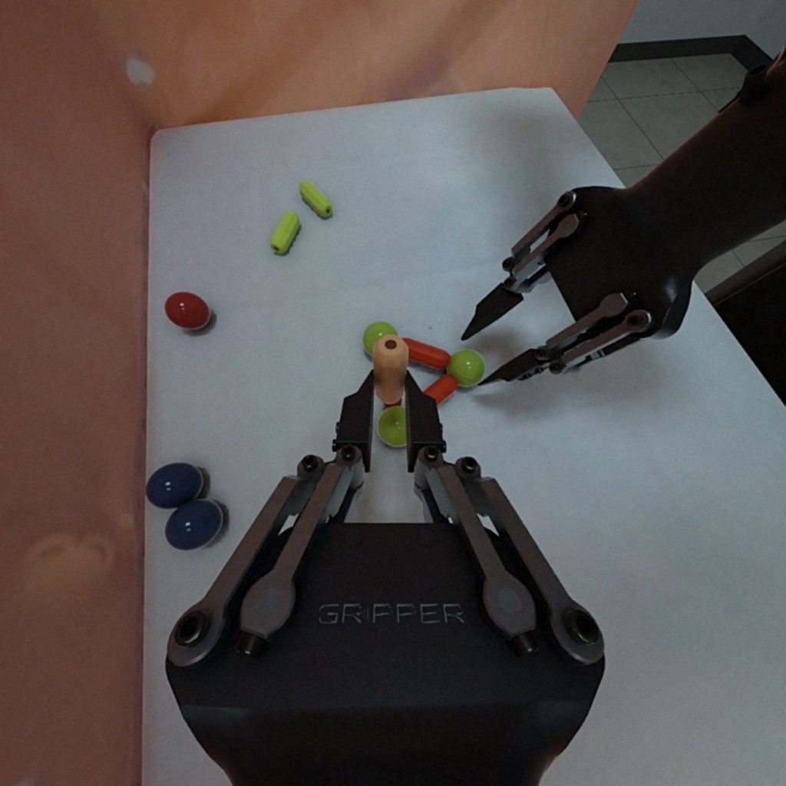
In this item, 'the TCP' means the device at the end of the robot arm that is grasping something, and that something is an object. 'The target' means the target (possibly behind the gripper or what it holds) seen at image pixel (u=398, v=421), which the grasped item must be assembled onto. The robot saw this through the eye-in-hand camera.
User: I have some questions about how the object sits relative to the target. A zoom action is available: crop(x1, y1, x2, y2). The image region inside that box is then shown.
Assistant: crop(330, 360, 430, 460)
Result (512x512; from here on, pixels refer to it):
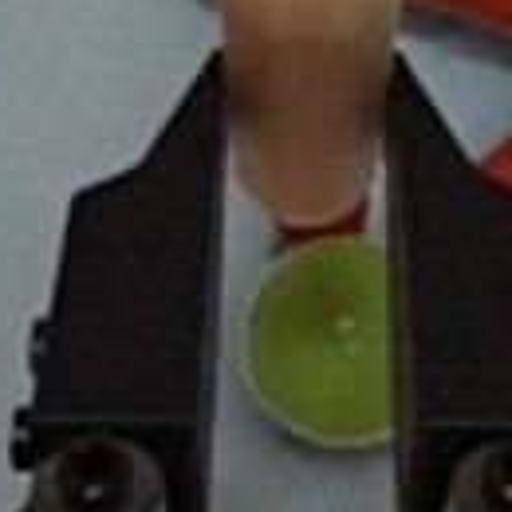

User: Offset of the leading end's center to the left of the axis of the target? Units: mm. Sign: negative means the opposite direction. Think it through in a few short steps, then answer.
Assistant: Leading end at [302, 268], target at [350, 317]
Gap along the axis ≈ 18.2 mm
Pushed straight on, it lands at [300, 296]
Its miss has a component of 50.2 px to the left
Scale that way ≈ 6.48 px/mm
Offset = 50.2 / 6.48 = 7.7 mm
So: 7.7

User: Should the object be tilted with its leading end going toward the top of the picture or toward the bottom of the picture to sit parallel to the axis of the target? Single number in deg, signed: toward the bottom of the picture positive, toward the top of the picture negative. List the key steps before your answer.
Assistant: Leading end at [302, 268]
50 mm back along its center line: [306, 78]
If it were straight, that would be at [311, 155]
The difference has a component of 80.2 px toward the top of the picture
At about 8.64 px/mm, that's 80.2 / 8.64 = 9.3 mm
Its top leans asin(9.3 / 50) = 11° that way, so its leading end points toward the bottom of the picture
So: -11

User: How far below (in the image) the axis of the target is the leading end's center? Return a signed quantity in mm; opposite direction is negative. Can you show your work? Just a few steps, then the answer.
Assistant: Leading end at [302, 268], target at [350, 317]
Gap along the axis ≈ 18.2 mm
Pushed straight on, it lands at [300, 296]
Its miss has a component of 20.8 px toward the top of the picture
Scale that way ≈ 6.36 px/mm
Offset = 20.8 / 6.36 = 3.3 mm
So: -3.3

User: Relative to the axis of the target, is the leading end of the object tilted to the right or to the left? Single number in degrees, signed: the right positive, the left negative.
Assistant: 1

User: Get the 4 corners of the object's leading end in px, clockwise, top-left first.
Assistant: [199, 264], [306, 177], [405, 271], [298, 365]

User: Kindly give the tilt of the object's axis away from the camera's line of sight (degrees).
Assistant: 25

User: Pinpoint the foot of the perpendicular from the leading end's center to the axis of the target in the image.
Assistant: [357, 291]
